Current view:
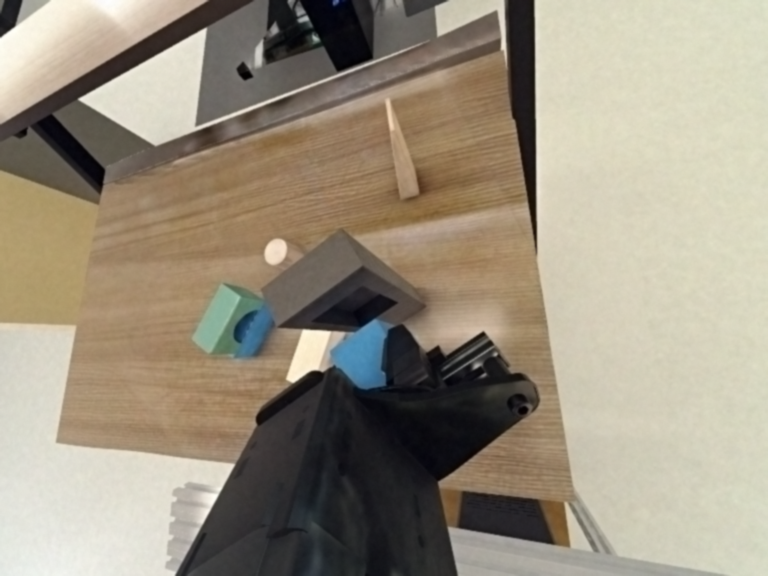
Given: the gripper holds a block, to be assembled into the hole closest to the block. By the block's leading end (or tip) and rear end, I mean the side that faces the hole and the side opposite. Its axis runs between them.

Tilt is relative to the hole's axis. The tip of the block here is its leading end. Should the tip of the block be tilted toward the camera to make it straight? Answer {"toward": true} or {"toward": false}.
{"toward": true}
